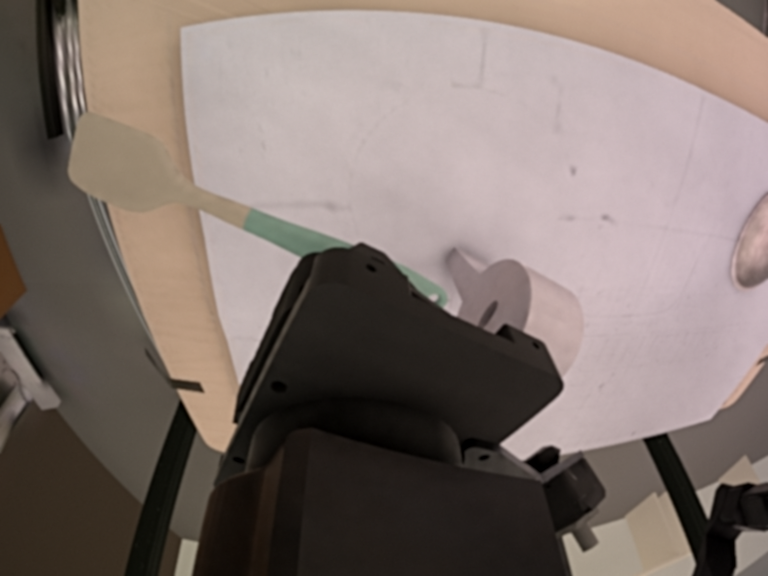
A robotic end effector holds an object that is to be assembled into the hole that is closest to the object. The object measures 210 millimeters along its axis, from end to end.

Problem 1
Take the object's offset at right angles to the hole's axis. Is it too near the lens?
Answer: Yes
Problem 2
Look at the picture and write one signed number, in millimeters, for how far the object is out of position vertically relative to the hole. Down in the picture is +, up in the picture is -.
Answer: +3 mm
